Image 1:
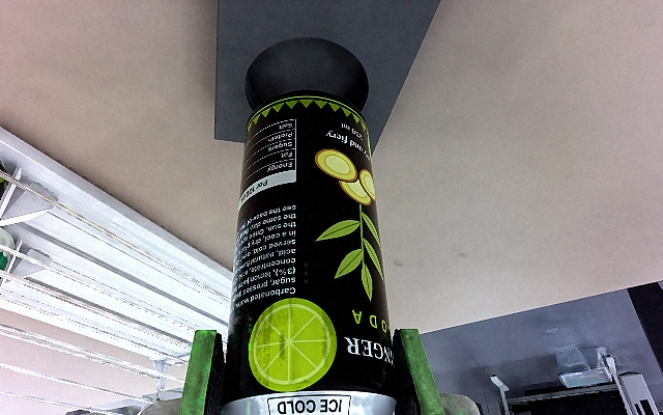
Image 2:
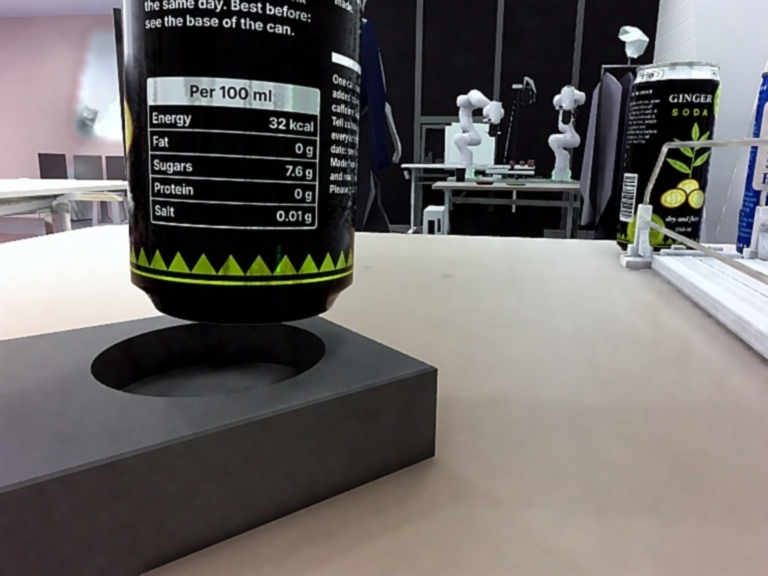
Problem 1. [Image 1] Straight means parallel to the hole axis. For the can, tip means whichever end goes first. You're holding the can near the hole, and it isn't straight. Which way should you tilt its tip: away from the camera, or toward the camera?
away
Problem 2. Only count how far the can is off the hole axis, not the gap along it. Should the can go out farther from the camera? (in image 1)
No
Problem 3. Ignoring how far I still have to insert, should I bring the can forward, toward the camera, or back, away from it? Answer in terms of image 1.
I should bring it forward.
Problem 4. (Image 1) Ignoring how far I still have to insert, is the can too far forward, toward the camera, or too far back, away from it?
It's too far back.
